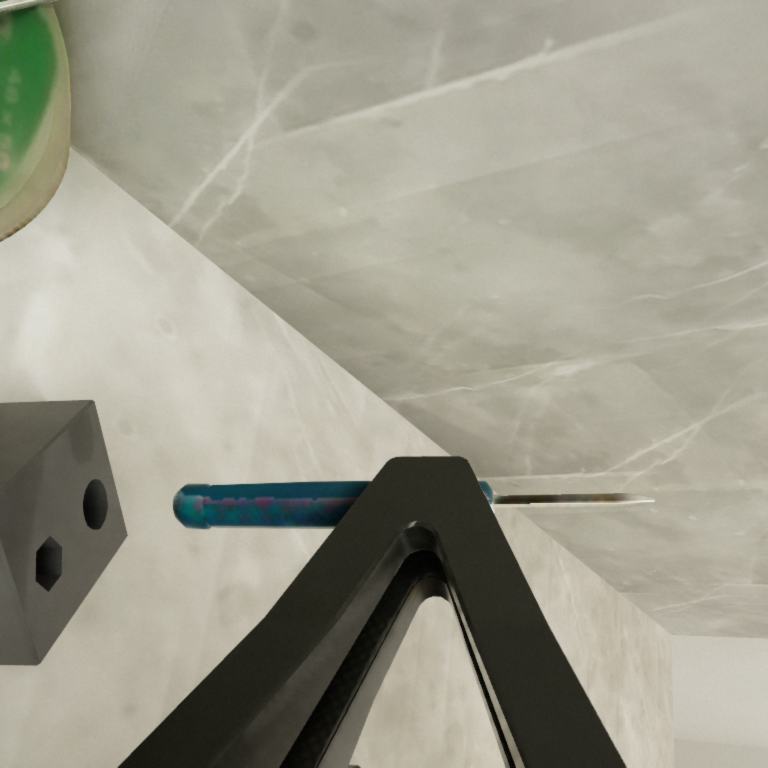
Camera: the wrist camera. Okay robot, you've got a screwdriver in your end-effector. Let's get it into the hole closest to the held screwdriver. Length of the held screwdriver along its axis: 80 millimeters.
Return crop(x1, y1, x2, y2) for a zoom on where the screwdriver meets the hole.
crop(10, 370, 320, 680)
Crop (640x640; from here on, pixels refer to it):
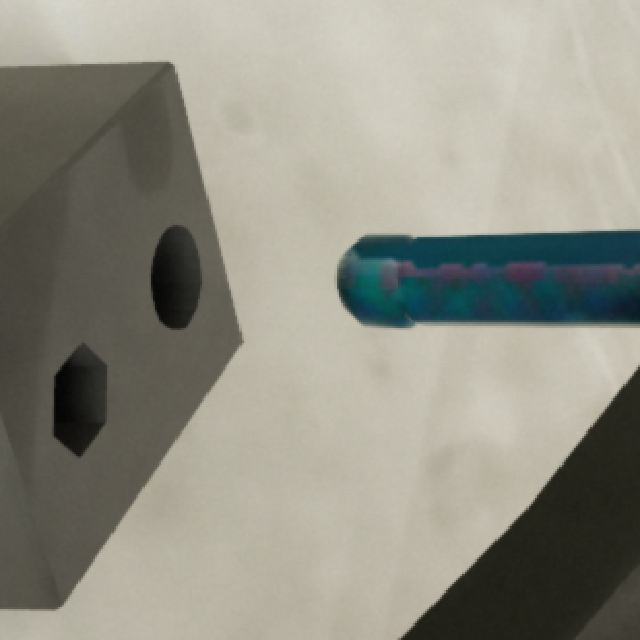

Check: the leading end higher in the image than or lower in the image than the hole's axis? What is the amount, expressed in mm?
0.4 mm lower

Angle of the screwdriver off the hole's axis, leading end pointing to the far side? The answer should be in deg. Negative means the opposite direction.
4

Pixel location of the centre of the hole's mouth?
[176, 278]

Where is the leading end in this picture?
[346, 280]

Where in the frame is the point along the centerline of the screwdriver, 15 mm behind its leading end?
[512, 278]

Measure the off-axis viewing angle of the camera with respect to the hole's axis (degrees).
63

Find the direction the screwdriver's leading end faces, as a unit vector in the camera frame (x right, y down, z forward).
[-0.98, 0.04, 0.20]

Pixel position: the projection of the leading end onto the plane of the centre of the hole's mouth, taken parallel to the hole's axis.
[175, 283]

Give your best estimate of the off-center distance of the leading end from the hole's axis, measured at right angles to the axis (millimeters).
0.4
